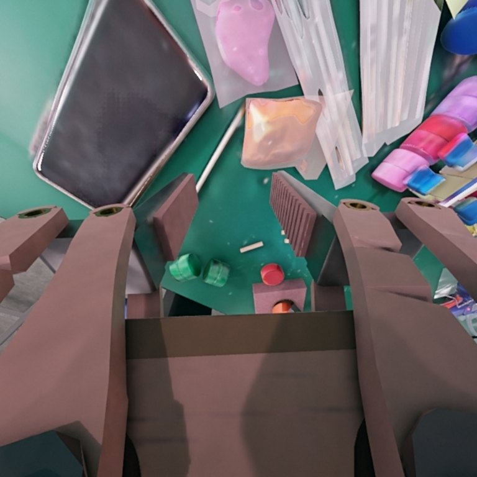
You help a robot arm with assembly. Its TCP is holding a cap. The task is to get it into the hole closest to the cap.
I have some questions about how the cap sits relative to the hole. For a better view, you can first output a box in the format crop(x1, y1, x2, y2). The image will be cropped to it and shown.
crop(230, 250, 330, 350)
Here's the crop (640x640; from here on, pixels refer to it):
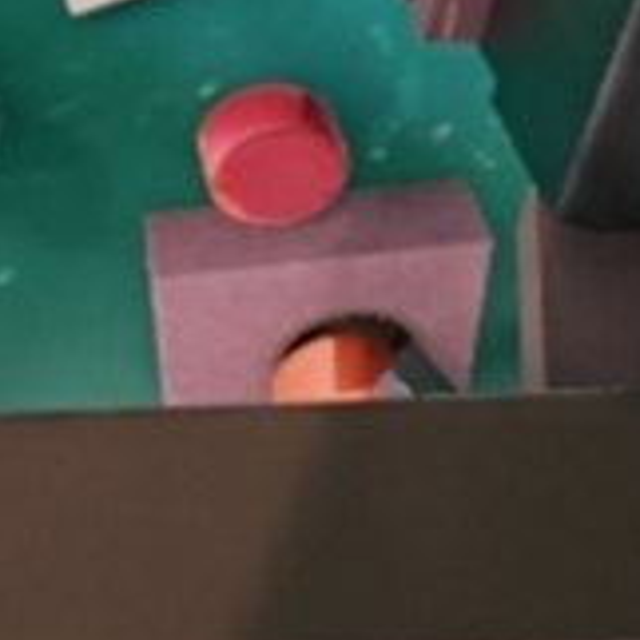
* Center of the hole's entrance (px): [348, 356]
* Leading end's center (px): [334, 374]
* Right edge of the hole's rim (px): [415, 341]
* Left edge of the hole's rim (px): [281, 370]
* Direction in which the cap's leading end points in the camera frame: [-0.10, -0.54, 0.84]
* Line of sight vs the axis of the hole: 59°
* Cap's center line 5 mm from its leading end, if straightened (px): [339, 392]
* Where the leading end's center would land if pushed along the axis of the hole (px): [331, 363]
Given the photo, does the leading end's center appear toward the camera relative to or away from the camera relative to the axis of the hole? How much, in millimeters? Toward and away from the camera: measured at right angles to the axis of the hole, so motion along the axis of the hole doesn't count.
Away, 1.8 mm
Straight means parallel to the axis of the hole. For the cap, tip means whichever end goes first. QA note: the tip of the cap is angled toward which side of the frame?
Left
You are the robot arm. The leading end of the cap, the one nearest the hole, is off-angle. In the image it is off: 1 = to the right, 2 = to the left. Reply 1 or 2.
2
